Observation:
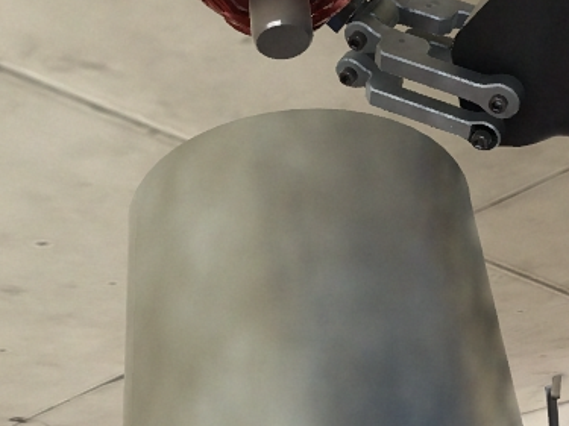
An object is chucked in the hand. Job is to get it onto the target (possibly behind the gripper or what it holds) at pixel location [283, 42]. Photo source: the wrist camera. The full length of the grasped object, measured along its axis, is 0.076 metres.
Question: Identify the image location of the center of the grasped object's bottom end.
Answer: [301, 225]
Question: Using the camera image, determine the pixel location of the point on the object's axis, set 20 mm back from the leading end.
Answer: [311, 325]
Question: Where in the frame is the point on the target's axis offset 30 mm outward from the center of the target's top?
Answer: [297, 182]
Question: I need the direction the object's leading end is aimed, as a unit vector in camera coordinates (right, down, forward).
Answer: [-0.10, -0.85, 0.52]
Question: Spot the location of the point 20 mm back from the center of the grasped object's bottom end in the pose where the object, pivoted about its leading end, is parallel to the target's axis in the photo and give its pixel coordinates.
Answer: [311, 332]
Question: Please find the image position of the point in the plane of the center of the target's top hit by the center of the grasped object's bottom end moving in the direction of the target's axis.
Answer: [285, 59]
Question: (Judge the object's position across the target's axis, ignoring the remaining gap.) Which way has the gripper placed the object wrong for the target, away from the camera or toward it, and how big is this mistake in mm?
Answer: Away from the camera, 5.1 mm.
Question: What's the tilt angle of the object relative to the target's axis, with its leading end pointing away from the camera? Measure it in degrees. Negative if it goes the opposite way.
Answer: 8
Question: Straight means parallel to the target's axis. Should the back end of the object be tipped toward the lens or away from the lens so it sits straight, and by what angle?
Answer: Away from the lens, 8°
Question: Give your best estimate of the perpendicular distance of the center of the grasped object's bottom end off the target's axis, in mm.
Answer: 5.1
